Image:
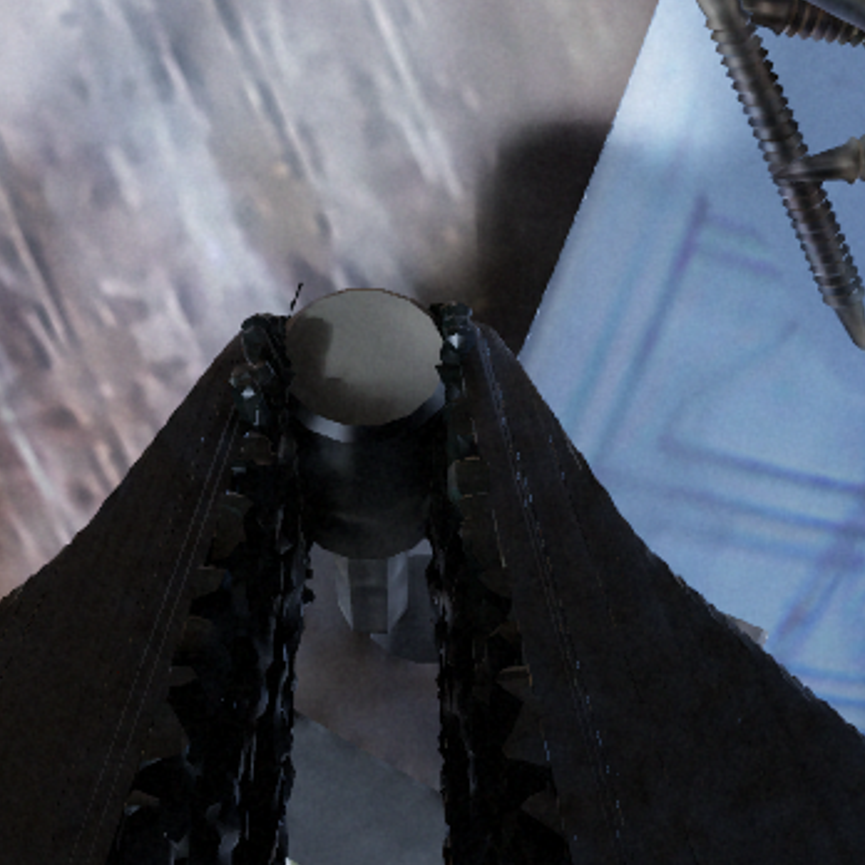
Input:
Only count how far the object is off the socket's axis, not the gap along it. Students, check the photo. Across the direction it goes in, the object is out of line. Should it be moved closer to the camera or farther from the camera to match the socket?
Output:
Farther

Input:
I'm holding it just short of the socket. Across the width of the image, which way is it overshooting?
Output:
To the left.

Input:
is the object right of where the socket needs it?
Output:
no

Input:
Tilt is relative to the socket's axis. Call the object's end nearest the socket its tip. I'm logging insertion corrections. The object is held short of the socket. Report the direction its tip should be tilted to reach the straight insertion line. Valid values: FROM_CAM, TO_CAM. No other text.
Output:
TO_CAM

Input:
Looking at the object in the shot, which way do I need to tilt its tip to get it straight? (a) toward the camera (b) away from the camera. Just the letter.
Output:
a

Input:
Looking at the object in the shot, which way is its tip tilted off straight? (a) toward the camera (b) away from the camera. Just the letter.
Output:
b
